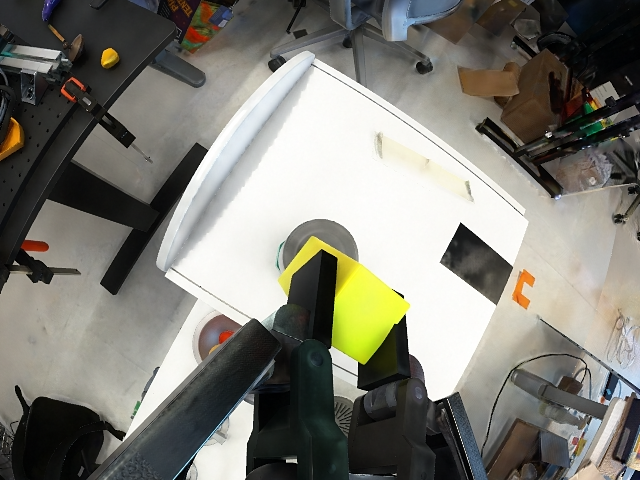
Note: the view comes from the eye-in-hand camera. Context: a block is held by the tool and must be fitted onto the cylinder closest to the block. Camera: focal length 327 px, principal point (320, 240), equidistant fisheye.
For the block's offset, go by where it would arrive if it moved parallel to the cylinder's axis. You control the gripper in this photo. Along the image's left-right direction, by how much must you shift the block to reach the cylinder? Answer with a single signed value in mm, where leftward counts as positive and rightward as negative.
-4.2 mm
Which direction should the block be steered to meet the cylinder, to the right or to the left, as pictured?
It should be steered to the right.
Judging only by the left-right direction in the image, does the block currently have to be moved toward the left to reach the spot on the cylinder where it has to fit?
No
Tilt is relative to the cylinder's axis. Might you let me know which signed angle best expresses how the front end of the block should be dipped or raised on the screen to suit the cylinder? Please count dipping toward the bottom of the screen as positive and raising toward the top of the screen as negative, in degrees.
+15°
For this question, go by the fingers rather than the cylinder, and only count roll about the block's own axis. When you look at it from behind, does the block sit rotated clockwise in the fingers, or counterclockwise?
clockwise
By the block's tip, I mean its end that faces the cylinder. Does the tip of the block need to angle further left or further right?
Further right
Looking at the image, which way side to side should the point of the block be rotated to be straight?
Right
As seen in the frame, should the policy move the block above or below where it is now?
Above
